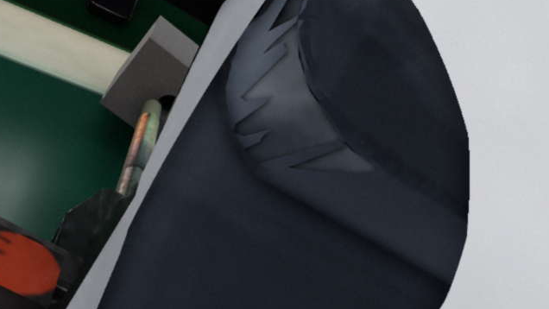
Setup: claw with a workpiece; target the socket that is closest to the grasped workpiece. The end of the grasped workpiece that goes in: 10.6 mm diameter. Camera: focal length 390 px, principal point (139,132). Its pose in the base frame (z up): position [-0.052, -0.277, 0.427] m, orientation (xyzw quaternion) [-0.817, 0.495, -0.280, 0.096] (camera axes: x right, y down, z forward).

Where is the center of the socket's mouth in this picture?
(169,108)
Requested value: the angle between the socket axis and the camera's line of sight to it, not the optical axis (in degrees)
24°
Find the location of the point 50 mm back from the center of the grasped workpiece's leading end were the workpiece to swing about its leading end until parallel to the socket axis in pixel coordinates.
(139,154)
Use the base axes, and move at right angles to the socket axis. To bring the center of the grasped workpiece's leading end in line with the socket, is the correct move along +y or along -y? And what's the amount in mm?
-y, 8.5 mm
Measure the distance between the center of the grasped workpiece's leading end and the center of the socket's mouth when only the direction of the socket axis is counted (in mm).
3.6 mm
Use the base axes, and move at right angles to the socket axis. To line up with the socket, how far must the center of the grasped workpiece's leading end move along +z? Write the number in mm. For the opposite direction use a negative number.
2.1
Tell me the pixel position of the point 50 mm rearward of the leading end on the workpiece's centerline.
(139,157)
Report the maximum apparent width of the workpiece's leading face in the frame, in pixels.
18 px
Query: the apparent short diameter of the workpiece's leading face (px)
16 px
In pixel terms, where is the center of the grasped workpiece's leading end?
(152,106)
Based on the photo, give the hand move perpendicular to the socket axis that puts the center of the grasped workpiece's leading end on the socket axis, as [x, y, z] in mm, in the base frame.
[1.1, -8.5, 2.1]
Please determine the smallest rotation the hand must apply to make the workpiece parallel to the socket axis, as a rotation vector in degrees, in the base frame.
[0, 1, -1]
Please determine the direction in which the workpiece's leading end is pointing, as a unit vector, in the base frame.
[0.89, 0.01, -0.45]
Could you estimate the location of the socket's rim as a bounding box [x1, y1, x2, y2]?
[154, 95, 183, 121]
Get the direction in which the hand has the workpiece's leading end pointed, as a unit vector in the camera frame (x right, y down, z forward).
[0.14, -0.49, 0.86]
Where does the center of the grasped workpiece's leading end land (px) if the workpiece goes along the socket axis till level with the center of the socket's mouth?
(153,103)
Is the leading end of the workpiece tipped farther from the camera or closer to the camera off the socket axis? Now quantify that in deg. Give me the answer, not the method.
Closer, 2°
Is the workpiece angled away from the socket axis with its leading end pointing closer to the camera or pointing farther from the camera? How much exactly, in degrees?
Closer, 2°
